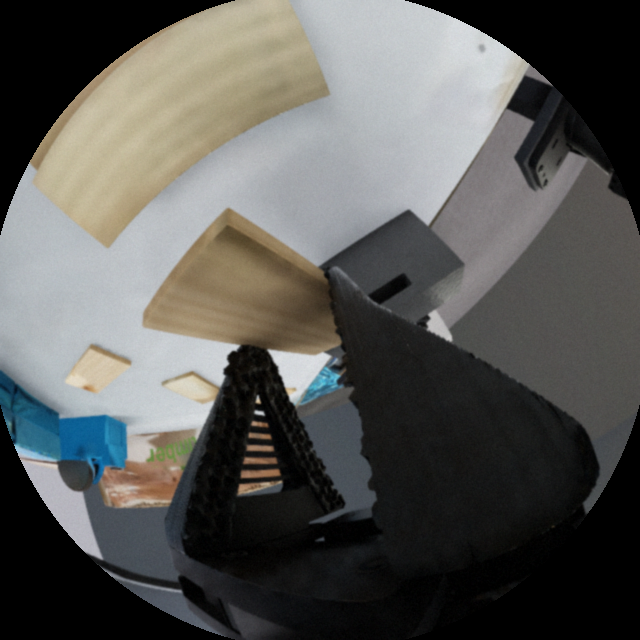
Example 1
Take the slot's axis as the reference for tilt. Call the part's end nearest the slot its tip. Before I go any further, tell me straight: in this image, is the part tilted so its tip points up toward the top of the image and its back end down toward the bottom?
Yes
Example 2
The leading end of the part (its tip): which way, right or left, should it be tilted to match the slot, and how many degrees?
Left, 5°
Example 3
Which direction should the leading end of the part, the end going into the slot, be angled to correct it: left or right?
left
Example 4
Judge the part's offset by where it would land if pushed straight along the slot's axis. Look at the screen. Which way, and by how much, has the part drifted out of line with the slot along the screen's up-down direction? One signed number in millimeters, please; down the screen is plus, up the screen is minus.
+24.2 mm
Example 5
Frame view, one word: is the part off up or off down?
down
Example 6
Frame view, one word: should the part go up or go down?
up
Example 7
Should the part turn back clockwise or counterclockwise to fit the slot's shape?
counterclockwise
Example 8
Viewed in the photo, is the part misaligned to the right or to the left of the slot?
Left
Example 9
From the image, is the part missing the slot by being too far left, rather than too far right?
Yes
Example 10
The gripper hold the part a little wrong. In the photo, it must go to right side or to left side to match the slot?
Right side
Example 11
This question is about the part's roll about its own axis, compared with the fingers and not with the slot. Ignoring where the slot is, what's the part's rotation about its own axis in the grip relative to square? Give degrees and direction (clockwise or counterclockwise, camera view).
11° clockwise
